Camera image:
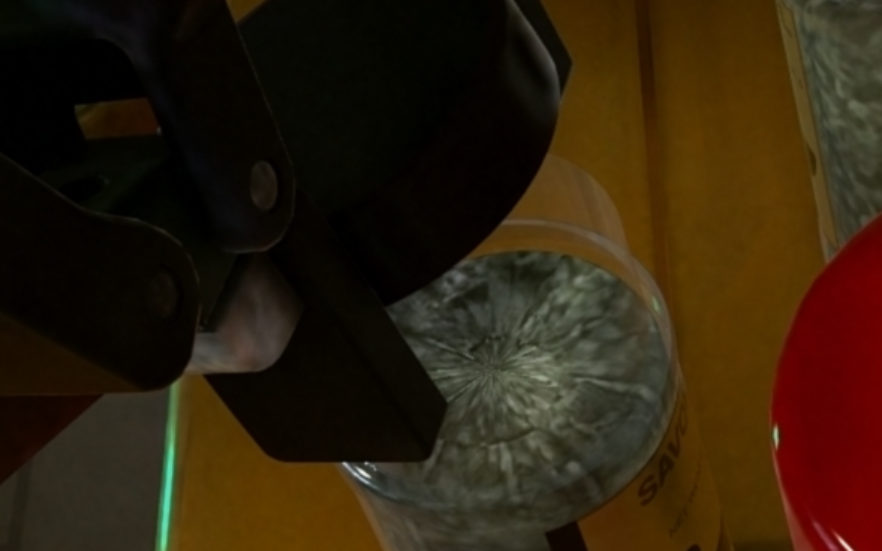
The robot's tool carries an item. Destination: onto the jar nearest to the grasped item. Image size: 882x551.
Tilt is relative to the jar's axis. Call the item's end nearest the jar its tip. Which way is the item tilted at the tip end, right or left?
Right
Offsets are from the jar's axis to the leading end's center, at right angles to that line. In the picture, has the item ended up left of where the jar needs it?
Yes
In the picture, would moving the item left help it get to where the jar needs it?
No
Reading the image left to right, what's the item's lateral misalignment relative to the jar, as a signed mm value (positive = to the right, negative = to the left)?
-3.6 mm
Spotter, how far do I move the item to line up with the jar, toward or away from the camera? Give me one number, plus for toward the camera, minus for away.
+3.0 mm
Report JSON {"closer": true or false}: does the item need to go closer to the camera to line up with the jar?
{"closer": true}
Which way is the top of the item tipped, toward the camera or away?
away
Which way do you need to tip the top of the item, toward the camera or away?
toward
